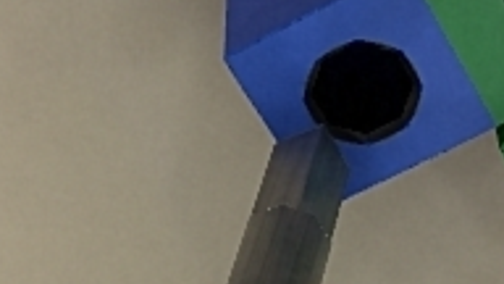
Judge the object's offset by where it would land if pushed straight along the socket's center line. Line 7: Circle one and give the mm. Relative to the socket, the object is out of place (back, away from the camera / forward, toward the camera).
Back, away from the camera, 5.5 mm
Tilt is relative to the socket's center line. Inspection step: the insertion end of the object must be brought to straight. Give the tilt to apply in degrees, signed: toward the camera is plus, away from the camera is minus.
-3°
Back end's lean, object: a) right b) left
b
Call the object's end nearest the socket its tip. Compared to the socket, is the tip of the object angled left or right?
Right.
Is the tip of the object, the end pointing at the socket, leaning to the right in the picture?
Yes
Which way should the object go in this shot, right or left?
It should go right.
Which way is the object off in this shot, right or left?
It's off to the left.
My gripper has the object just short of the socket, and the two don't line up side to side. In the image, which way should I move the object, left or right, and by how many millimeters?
Right, 6.9 mm
